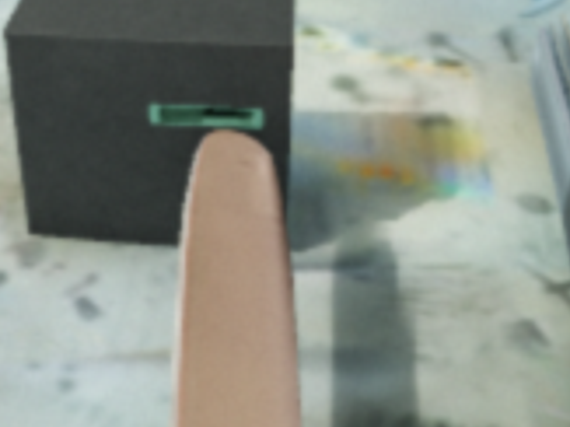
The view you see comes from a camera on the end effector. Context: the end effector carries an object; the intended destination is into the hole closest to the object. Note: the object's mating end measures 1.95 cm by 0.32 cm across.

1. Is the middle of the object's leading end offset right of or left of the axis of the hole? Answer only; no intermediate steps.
right
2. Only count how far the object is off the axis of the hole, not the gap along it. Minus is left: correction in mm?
-6.8 mm
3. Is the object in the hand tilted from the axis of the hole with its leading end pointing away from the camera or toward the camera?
toward
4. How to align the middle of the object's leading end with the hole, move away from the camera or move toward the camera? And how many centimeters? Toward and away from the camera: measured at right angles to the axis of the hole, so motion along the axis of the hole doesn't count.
away, 0.13 cm
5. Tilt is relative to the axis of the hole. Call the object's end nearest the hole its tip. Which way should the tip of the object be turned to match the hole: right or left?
Right
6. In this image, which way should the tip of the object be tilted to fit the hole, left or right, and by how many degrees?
Right, 5 degrees
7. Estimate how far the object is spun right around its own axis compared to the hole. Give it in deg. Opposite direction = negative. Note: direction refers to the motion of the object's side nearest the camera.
21
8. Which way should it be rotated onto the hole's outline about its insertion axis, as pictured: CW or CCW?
CCW
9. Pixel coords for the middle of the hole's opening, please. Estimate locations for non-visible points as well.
(206, 116)
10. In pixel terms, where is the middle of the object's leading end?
(235, 138)
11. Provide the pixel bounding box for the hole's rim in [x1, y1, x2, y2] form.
[158, 106, 253, 126]
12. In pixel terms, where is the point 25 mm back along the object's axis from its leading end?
(236, 222)
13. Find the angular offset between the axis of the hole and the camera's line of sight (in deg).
36 degrees
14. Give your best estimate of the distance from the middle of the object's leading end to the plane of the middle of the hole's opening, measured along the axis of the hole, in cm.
0.81 cm
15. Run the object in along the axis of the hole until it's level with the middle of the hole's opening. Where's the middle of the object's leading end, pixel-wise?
(238, 116)
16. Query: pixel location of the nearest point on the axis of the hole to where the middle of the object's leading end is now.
(202, 138)
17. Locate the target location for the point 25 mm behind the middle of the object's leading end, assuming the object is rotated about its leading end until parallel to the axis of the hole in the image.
(225, 215)
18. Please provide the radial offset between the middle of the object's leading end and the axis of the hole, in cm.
0.69 cm
